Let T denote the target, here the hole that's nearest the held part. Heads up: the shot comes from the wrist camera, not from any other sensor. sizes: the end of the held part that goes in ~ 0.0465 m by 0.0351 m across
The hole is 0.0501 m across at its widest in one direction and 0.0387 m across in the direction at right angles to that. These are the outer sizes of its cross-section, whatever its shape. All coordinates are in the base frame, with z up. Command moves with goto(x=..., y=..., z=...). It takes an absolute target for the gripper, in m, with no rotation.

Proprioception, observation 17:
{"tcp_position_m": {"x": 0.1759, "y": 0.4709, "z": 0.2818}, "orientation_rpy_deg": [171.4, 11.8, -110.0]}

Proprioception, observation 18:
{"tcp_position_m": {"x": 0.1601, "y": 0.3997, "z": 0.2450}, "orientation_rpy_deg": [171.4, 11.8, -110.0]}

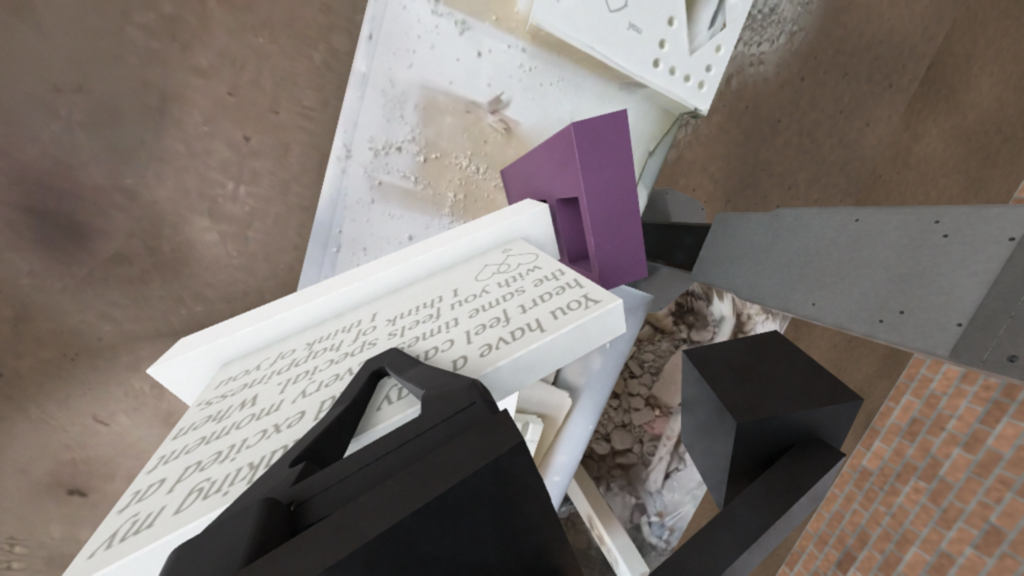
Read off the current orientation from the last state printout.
[171.4, 11.8, -110.0]
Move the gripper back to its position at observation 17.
goto(x=0.1759, y=0.4709, z=0.2818)
